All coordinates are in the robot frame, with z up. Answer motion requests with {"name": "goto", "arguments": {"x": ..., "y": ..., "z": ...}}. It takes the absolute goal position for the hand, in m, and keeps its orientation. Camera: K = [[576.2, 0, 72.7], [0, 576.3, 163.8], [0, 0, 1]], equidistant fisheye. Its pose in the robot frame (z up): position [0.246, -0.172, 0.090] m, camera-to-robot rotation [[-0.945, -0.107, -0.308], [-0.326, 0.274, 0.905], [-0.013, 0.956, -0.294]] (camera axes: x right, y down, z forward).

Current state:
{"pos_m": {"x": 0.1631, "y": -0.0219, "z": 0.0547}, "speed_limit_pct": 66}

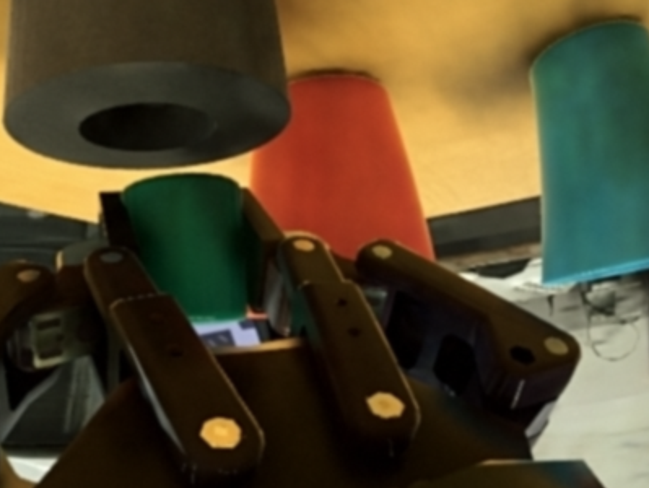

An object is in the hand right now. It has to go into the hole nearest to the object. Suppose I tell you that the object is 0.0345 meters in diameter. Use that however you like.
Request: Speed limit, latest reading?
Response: 66%

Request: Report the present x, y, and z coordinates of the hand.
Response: {"x": 0.1631, "y": -0.0219, "z": 0.0547}

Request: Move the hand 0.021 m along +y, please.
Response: {"name": "goto", "arguments": {"x": 0.1631, "y": -0.0009, "z": 0.0547}}
